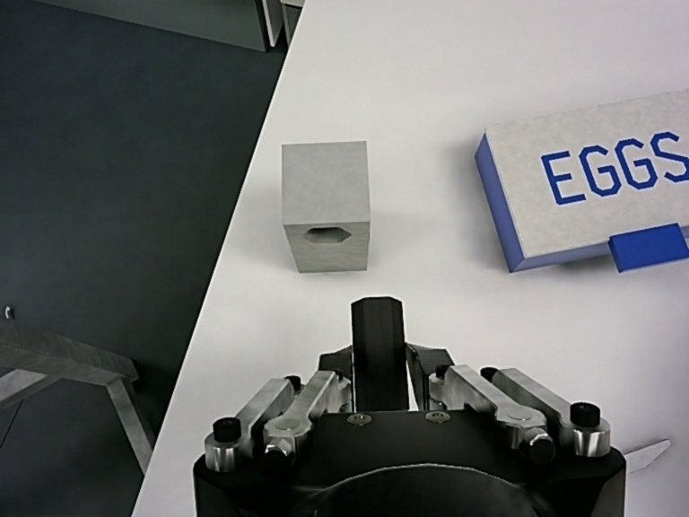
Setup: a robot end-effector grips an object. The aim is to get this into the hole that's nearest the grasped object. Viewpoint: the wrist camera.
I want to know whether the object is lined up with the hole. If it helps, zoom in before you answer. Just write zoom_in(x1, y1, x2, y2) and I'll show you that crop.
zoom_in(210, 150, 530, 470)
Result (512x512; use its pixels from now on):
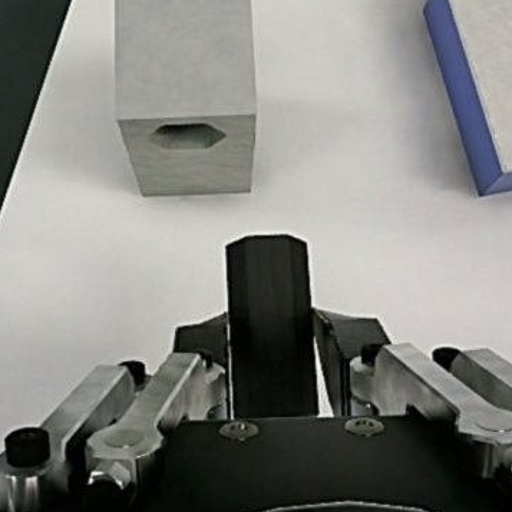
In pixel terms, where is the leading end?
(265, 242)
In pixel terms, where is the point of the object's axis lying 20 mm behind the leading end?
(270, 316)
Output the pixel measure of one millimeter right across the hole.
3.4
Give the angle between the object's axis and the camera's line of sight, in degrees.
78°
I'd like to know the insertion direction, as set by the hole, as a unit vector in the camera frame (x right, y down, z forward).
[-0.04, -0.95, 0.30]
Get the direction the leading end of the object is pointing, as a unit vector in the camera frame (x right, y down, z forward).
[-0.04, -0.96, 0.29]
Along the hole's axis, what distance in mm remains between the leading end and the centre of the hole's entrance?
34.9 mm
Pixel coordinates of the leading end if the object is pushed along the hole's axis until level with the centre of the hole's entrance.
(259, 121)
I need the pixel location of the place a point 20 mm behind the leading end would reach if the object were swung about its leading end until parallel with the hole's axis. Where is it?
(270, 316)
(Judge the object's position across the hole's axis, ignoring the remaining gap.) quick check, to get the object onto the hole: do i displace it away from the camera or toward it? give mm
away from the camera, 10.0 mm
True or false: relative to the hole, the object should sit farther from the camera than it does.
True
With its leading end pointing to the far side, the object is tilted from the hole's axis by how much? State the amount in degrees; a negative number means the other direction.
-1
